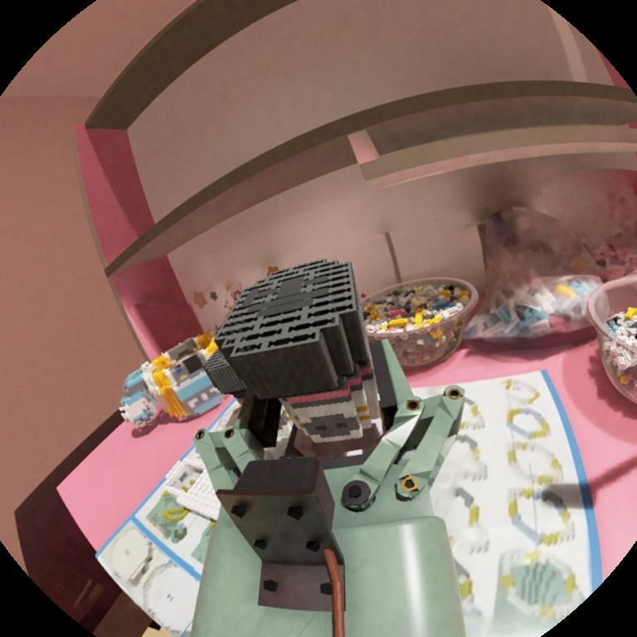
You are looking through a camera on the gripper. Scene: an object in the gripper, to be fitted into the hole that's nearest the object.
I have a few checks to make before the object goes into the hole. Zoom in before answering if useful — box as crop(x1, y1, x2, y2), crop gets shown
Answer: crop(180, 180, 500, 500)
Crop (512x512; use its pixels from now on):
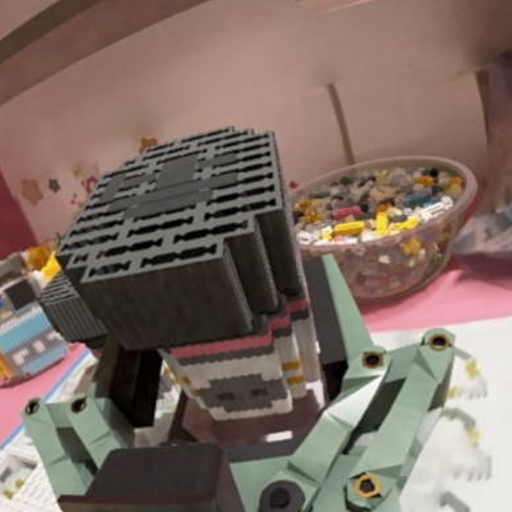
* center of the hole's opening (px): x=262, y=389
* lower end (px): x=253, y=369
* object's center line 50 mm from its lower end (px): x=223, y=293
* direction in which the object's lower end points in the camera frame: [0.28, 0.81, 0.52]
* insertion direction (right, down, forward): [0.33, 0.89, 0.32]
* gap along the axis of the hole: 12.3 mm
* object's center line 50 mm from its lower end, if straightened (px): x=217, y=278
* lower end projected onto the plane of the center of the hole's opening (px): x=261, y=388

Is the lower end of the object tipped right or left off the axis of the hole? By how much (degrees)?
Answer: 0 degrees

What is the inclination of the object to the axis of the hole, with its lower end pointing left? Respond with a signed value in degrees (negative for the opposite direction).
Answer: 0

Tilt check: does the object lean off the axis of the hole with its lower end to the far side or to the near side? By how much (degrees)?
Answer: far side, 13 degrees

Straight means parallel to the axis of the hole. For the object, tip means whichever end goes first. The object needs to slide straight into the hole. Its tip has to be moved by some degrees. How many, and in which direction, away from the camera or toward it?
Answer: 13 degrees, toward the camera.

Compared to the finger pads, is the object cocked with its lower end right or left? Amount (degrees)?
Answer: left, 1 degree

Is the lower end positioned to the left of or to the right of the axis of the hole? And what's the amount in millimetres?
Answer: left, 0.2 mm
